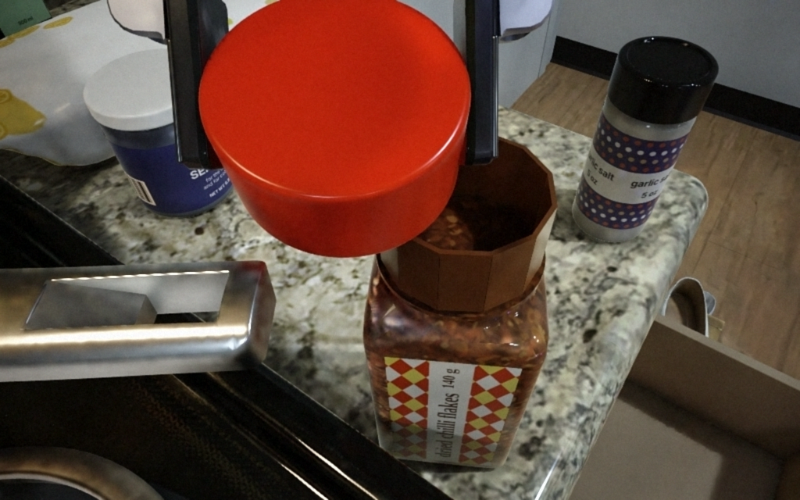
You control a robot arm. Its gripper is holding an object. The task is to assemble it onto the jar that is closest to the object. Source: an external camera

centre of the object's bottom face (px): (346, 160)
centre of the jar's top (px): (465, 186)
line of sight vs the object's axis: 33°
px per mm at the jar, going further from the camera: 2.6
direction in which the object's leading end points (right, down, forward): [-0.01, 0.40, 0.92]
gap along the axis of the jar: 13.1 mm
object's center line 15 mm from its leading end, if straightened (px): (339, 110)
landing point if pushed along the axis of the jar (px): (351, 197)

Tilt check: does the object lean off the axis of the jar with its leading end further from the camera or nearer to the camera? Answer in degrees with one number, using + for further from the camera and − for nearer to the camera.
16

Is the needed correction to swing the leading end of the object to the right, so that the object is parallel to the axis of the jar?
yes

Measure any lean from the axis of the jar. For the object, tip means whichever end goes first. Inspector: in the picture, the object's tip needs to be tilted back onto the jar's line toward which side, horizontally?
Right

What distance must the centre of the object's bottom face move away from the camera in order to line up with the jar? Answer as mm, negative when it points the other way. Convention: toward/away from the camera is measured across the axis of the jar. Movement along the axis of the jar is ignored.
3.4

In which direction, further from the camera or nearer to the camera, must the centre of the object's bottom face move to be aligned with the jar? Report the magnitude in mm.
3.4 mm further
